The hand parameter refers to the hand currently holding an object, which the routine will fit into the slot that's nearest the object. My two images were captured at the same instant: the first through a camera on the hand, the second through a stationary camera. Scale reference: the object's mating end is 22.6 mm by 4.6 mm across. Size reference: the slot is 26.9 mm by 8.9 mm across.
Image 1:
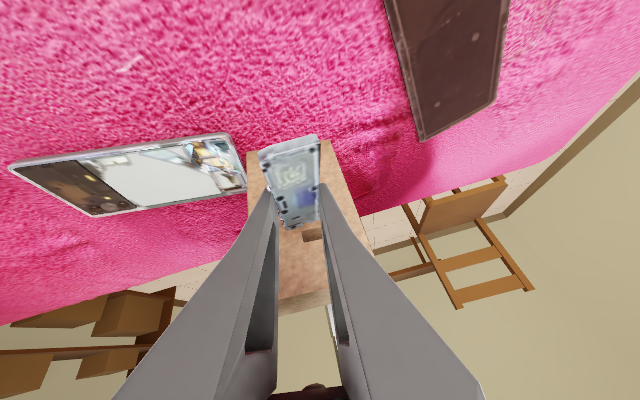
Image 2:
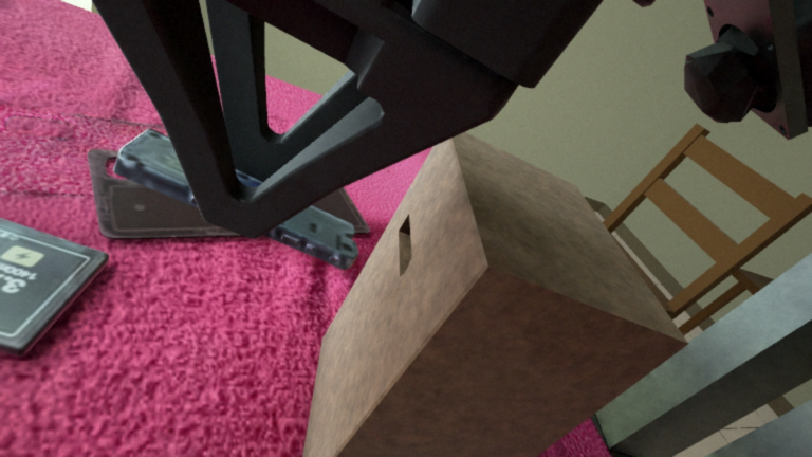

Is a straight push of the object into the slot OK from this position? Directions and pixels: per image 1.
No. Swing the object's back end 6° away from the camera, pivoting on its leading end. Turn it 8° clockwise, as seen from its back end. Shift the object 11 mm right. Then guide it straight in.
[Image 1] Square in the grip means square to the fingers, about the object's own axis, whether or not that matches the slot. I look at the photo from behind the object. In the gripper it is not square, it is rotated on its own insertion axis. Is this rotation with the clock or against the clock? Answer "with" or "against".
against
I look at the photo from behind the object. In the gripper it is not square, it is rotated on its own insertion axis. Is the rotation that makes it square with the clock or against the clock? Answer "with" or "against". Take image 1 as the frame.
with
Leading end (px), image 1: (301, 223)
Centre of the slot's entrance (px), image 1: (320, 233)
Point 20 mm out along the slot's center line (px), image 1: (319, 218)
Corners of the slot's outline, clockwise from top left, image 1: (299, 231), (337, 223), (340, 235), (301, 243)
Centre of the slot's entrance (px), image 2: (404, 244)
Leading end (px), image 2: (355, 248)
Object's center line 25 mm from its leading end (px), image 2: (279, 214)
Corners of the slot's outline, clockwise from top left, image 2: (409, 213), (412, 260), (399, 279), (398, 230)
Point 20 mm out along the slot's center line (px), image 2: (350, 224)
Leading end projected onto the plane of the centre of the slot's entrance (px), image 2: (404, 266)
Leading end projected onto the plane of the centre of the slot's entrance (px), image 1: (303, 235)
